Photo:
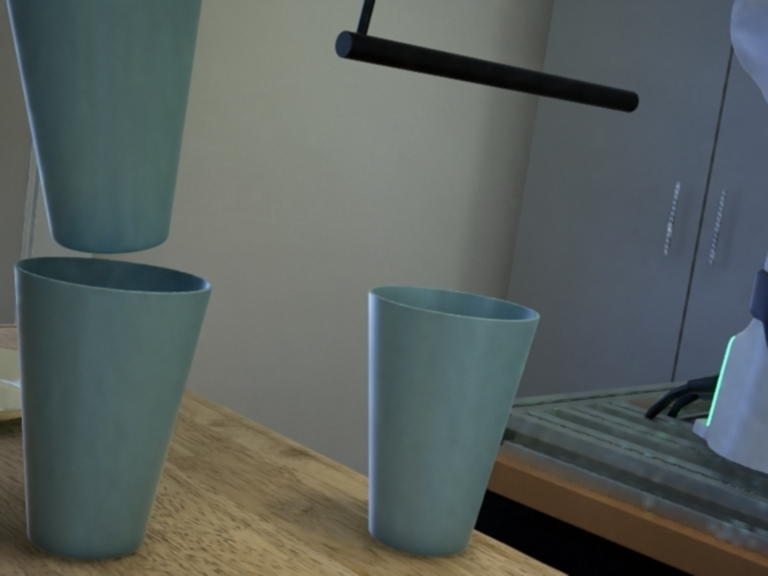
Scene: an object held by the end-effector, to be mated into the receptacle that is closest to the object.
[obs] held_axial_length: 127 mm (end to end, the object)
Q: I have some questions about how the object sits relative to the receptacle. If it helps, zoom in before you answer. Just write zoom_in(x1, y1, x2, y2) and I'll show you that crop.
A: zoom_in(0, 0, 460, 460)
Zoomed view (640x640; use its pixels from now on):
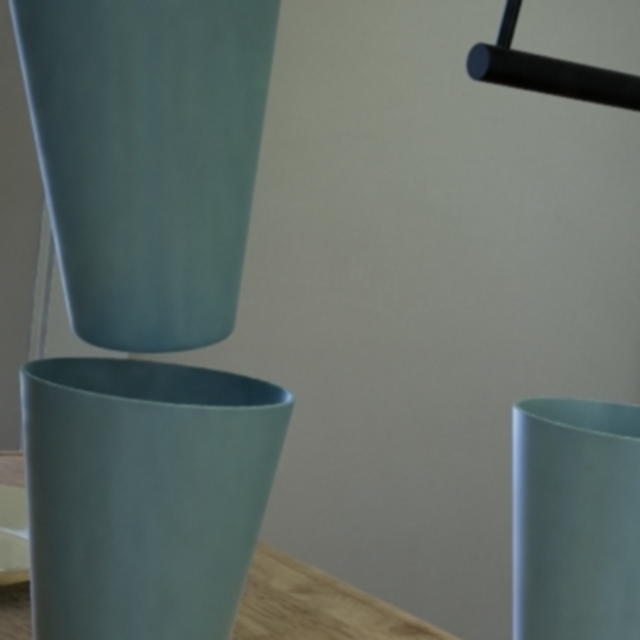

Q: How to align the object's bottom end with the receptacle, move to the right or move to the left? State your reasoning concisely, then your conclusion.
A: Bottom at [154, 332], receptacle at [160, 381]
Gap along the axis ≈ 13.5 mm
Pushed straight in, it lands at [149, 372]
Its miss has a component of 12.1 px to the left
Scale that way ≈ 3.11 px/mm
Offset = 12.1 / 3.11 = 3.9 mm
So: right

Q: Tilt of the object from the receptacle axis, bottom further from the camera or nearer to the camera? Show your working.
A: If it were straight, the object would be seen about 83° from end-on
It's seen about 74° from end-on
Its top leans 83 - 74 = 9° nearer to the camera, so its bottom points further from the camera
So: further

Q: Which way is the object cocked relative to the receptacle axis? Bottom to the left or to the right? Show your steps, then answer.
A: Bottom at [154, 332]
50 mm back along its center line: [150, 184]
If it were straight, that would be at [170, 183]
The difference has a component of 19.3 px to the left
At about 3.15 px/mm, that's 19.3 / 3.15 = 6.1 mm
Its top leans asin(6.1 / 50) = 7° that way, so its bottom points to the right
So: right
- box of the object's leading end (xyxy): [72, 312, 233, 355]
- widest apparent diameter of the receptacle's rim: 267 px
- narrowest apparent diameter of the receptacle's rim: 40 px
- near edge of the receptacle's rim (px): [159, 402]
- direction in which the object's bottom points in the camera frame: [-0.05, 0.95, 0.31]
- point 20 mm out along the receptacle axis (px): [167, 320]
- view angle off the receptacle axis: 81°
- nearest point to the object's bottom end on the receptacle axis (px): [165, 340]
